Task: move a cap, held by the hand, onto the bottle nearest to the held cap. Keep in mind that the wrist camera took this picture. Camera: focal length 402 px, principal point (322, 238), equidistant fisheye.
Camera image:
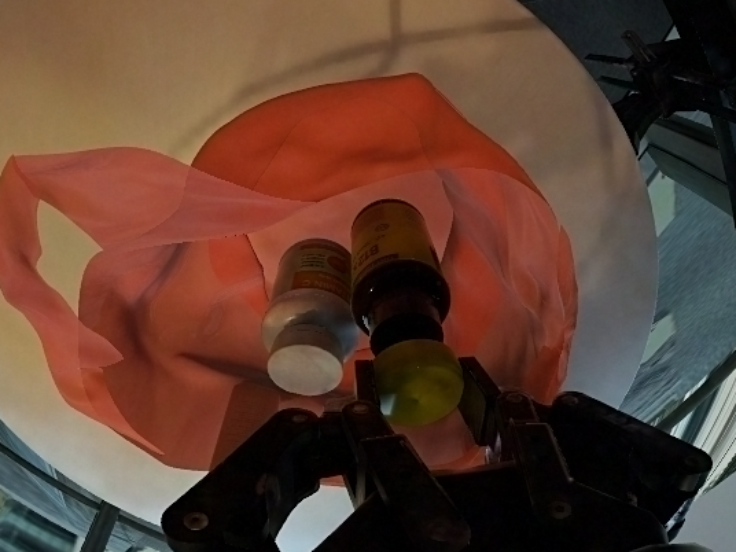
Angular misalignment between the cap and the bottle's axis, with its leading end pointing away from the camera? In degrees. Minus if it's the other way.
1
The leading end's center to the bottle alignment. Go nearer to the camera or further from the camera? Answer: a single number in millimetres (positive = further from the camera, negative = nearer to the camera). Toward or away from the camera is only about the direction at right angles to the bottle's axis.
-7.2
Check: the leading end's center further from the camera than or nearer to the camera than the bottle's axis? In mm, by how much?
further, 7.2 mm
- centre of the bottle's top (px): (407, 341)
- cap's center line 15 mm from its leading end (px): (418, 400)
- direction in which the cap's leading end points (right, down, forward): [0.01, -0.45, 0.89]
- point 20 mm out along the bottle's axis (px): (411, 375)
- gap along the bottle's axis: 13.0 mm
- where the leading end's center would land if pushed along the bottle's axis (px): (409, 352)
